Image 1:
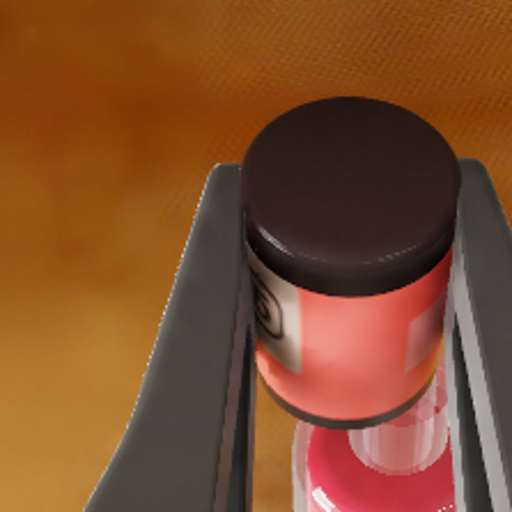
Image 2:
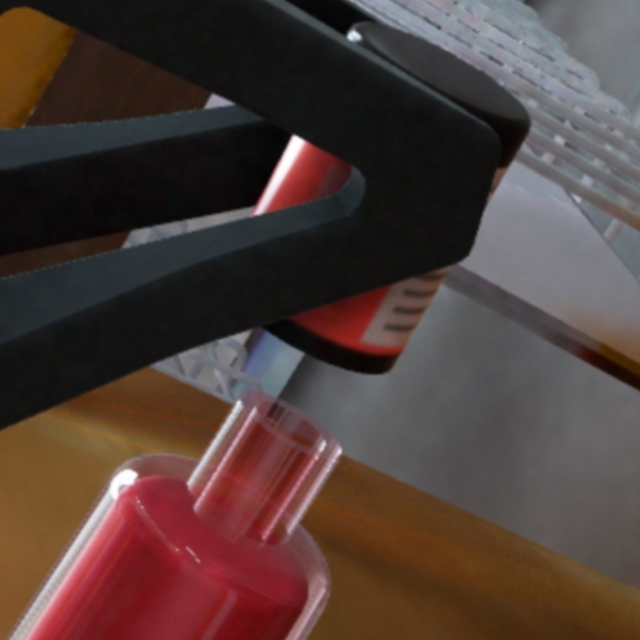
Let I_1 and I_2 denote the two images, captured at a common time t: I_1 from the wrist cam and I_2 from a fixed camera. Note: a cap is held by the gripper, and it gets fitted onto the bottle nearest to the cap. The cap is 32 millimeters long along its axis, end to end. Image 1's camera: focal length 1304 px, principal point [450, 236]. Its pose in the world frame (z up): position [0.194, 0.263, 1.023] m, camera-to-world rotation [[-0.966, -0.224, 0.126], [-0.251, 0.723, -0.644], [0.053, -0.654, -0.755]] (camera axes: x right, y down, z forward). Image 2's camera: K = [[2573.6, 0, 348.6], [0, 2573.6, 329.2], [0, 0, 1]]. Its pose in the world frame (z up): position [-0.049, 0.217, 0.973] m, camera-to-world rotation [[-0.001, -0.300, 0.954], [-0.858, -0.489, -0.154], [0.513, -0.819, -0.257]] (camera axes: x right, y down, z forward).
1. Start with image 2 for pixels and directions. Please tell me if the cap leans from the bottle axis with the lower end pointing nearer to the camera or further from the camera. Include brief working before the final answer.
If it were straight, the cap would be seen about 75° from end-on
It's seen about 72° from end-on
Its rear end leans 75 - 72 = 3° nearer to the camera, so its lower end points further from the camera
Answer: further

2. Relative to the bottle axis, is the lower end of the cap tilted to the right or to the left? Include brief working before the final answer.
Lower end at [307, 319]
30 mm back along its center line: [436, 84]
If it were straight, that would be at [449, 89]
The difference has a component of 13.3 px to the left
At about 9.36 px/mm, that's 13.3 / 9.36 = 1.4 mm
Its rear end leans asin(1.4 / 30) = 3° that way, so its lower end points to the right
Answer: right

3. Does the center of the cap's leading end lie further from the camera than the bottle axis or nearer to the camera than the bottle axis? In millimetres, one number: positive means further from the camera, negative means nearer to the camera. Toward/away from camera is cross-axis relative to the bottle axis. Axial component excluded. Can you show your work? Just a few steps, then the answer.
Image 2: lower end at [307, 319], bottle at [290, 424]
Image 1: lower end at [346, 348], bottle at [400, 381]
Let g be the gap along the axis, d the offset away from image 2's camera, and s the offset to the right in image 2
s ≈ -4.6 mm
In image 2 it looks 10.8 mm out along the axis: 0.95 g + 0.3 d = 10.8
In image 1 it looks -6.4 mm across the axis (right is positive): -0.92 d + 0.39 s = -6.4
Solving: g = 9.8 mm, d = 5.0 mm
Answer: +5.0
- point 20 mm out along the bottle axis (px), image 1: [404, 280]
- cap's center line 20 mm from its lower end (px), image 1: [349, 245]
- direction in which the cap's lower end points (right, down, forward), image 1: [-0.08, 0.61, 0.79]
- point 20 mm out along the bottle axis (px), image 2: [385, 273]
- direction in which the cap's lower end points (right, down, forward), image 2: [-0.47, 0.83, 0.30]
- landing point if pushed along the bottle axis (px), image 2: [262, 391]
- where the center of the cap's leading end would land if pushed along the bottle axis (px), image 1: [347, 395]

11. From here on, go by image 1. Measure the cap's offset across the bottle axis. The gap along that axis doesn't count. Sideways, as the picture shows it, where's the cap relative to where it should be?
Too far left

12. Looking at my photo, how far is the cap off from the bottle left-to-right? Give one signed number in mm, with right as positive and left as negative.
-6.5 mm
